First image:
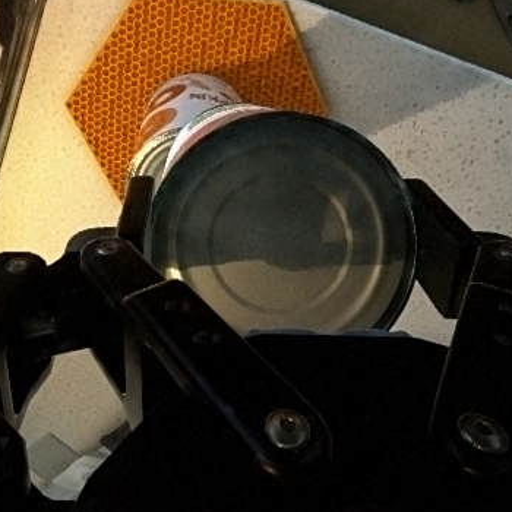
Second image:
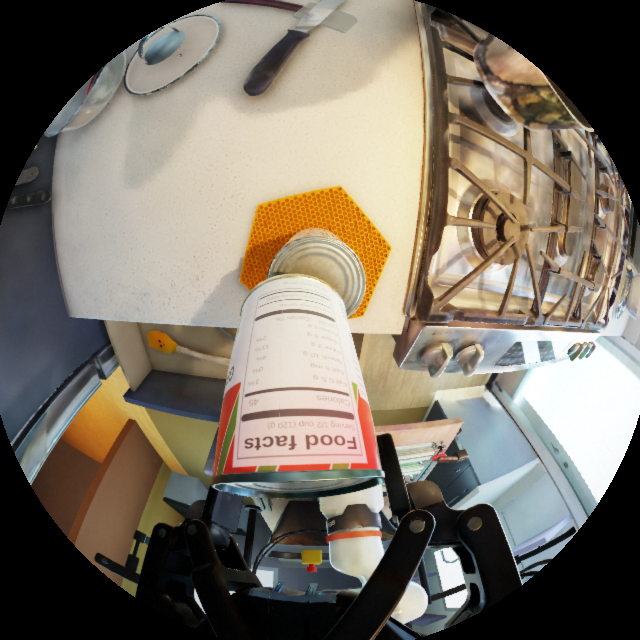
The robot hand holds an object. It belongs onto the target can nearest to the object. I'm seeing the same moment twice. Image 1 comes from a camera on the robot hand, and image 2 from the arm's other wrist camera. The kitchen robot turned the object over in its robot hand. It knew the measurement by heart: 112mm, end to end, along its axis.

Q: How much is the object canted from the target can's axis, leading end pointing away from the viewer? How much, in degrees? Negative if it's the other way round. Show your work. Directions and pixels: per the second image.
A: If it were straight, the object would be seen about 26° from end-on
It's seen about 41° from end-on
Its tail end leans 41 - 26 = 15° away from the viewer, so its leading end points toward the viewer
Final answer: -15
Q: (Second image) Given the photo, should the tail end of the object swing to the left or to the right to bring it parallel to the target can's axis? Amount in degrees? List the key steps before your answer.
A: Leading end at [293, 319]
50 mm back along its center line: [294, 378]
If it were straight, that would be at [286, 361]
The difference has a component of 8.2 px to the right
At about 1.85 px/mm, that's 8.2 / 1.85 = 4.4 mm
Its tail end leans asin(4.4 / 50) = 5° that way, so its leading end points to the left
Final answer: 5° left
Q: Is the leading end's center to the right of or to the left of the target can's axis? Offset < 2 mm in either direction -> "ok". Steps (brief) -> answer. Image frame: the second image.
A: Leading end at [293, 319], target can at [316, 286]
Gap along the axis ≈ 12.9 mm
Pushed straight on, it lands at [294, 312]
Its miss has a component of 19.6 px to the left
Scale that way ≈ 1.35 px/mm
Offset = 19.6 / 1.35 = 14.5 mm
Final answer: Left
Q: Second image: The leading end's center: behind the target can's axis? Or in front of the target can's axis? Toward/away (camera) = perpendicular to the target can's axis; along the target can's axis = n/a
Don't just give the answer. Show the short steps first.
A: The second image: leading end at [293, 319], target can at [316, 286]
The first image: leading end at [240, 179], target can at [195, 194]
Let g be the gap along the axis, d the offset away from the second image's camera, and s the offset to the right in the second image
s ≈ -14.5 mm
In the second image it looks 22.7 mm out along the axis: 0.3 g + 0.94 d + 0.14 s = 22.7
In the first image it looks -7.3 mm out along the axis: 0.46 g - 0.82 d - 0.34 s = -7.3
Solving: g = 12.9 mm, d = 22.2 mm
Final answer: Behind
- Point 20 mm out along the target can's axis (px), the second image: [316, 295]
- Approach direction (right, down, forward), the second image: [-0.03, -0.44, 0.90]
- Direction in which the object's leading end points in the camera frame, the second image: [-0.09, -0.66, 0.74]
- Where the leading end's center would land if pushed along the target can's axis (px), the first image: [238, 168]
